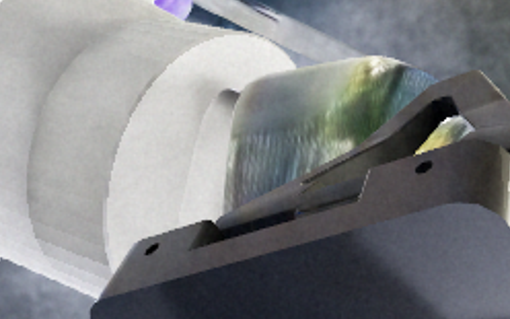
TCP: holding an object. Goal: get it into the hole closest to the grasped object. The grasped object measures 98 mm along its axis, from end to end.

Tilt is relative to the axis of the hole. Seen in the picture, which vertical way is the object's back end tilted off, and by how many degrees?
Up, 7.9°
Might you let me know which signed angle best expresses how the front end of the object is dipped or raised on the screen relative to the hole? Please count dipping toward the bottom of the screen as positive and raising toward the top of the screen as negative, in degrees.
+7.9°
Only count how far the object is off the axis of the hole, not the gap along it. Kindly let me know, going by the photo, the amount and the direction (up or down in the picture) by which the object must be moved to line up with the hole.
Down, 7.3 mm
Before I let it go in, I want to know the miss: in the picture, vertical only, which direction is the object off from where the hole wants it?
Up
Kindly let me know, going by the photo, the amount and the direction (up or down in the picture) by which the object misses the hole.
Up, 7.3 mm
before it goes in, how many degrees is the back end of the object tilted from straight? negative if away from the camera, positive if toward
+21.4°
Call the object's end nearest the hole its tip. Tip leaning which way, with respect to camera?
Away from the camera.
